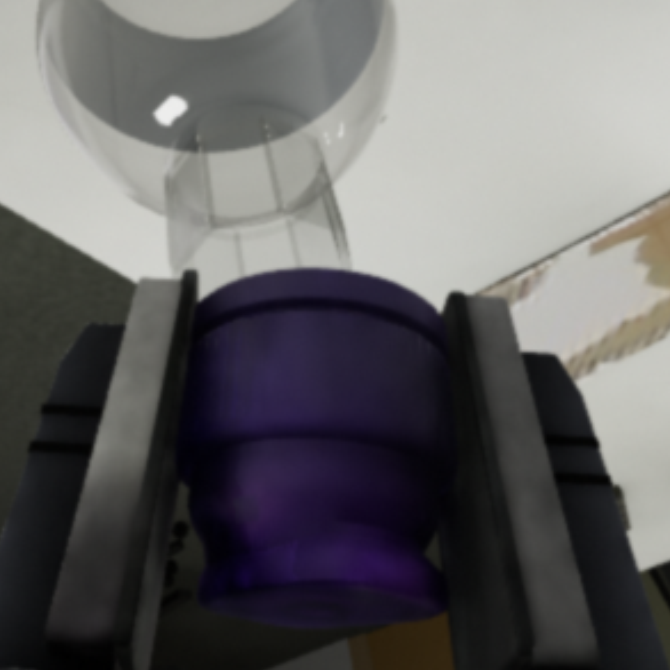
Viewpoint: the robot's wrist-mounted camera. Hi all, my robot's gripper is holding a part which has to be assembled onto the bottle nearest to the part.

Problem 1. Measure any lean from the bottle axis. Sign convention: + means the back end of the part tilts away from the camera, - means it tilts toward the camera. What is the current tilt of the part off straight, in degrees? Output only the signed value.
+4

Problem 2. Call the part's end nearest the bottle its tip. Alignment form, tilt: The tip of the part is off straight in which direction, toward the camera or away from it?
The tip is off straight by 4° toward the camera.

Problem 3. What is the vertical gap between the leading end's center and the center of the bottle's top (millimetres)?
15 mm

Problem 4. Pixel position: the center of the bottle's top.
[265, 271]

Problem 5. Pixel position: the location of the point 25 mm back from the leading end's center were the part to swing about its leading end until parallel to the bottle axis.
[367, 557]

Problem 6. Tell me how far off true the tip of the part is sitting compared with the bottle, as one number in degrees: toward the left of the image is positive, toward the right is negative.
-13°

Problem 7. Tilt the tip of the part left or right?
Left

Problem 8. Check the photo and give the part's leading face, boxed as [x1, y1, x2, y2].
[188, 264, 446, 391]

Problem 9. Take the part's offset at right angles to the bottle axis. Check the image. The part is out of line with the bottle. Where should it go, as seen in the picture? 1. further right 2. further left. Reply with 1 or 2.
2

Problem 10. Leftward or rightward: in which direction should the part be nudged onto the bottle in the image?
Leftward

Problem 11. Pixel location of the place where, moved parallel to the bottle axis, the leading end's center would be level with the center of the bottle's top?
[295, 244]

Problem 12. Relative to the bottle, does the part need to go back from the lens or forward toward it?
Back from the lens, 5 mm.

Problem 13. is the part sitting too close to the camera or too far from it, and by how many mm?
too close to the camera, 5 mm
